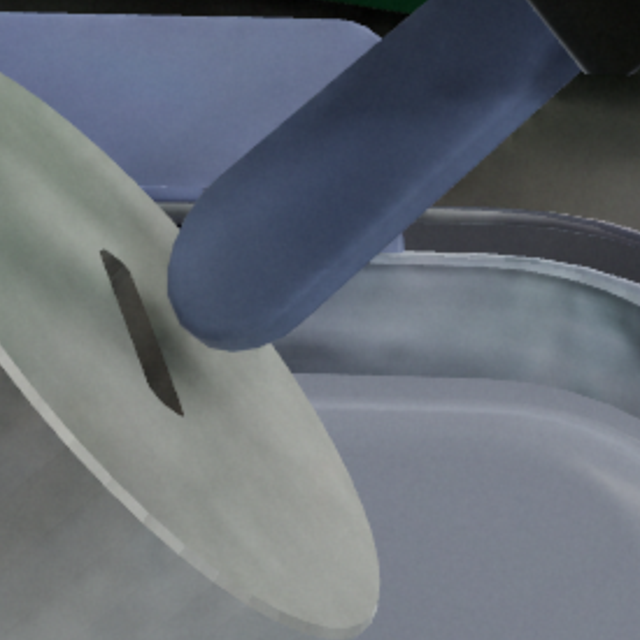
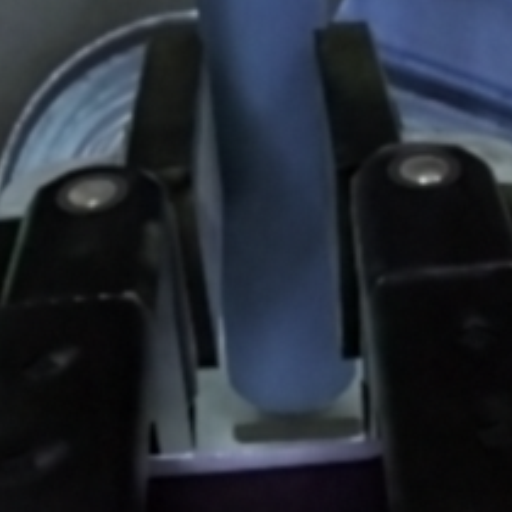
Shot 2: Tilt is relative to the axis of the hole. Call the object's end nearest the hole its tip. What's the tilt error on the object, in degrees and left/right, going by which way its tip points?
3.2° right
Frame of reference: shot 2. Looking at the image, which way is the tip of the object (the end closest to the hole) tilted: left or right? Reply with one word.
right
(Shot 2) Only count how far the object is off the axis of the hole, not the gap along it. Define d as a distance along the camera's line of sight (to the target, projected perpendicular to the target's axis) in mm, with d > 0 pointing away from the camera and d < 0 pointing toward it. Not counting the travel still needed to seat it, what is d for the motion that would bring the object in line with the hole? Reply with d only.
-1.6
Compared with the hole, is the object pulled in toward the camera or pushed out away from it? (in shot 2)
Pushed out
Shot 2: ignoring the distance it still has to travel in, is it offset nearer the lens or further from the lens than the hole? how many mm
further from the lens, 1.6 mm
